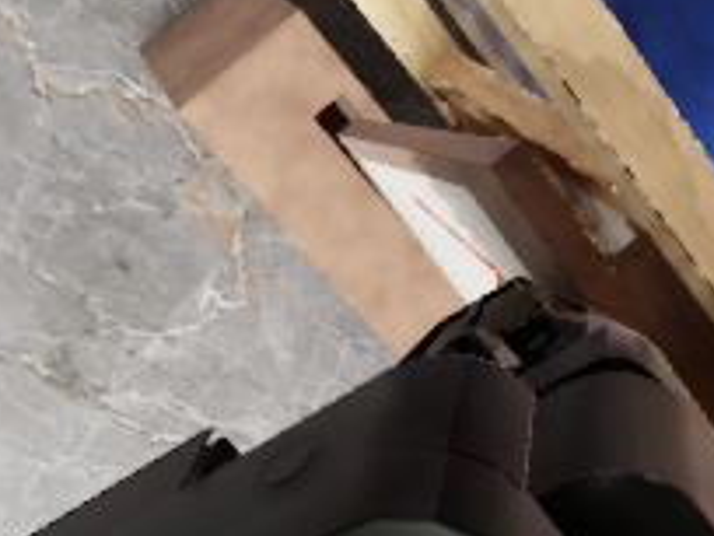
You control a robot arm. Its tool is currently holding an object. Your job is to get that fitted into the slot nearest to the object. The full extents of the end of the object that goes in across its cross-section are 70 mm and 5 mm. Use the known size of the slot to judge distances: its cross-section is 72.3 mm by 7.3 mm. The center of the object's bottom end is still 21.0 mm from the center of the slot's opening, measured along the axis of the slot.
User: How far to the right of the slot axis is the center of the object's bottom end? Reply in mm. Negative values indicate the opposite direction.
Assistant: -3
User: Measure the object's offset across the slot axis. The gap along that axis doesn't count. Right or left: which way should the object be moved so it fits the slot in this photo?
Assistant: right
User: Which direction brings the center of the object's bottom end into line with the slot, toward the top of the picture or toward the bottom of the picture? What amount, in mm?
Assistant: 0 mm
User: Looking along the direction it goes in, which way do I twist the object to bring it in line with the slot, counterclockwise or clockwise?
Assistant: Twist it 4° counterclockwise.
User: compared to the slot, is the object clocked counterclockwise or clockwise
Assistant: clockwise
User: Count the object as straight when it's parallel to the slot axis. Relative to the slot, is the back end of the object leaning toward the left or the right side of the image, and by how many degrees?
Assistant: Toward the left side, 2 degrees
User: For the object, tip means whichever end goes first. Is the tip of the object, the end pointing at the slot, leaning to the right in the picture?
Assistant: Yes
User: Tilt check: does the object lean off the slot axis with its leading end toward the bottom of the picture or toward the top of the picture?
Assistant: down
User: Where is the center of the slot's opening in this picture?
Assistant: (439, 237)
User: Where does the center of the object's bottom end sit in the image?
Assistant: (461, 278)
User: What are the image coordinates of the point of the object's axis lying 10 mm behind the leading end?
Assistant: (478, 286)
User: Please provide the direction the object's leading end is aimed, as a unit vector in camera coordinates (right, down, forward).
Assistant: [-0.33, -0.02, 0.94]
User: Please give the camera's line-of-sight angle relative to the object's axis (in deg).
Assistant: 20
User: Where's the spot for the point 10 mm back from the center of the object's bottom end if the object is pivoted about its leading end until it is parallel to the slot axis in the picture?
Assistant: (481, 298)
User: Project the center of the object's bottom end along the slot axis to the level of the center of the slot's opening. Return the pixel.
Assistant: (423, 240)
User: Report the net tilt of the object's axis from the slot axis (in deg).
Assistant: 12
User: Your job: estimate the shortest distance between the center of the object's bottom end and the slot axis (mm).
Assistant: 3
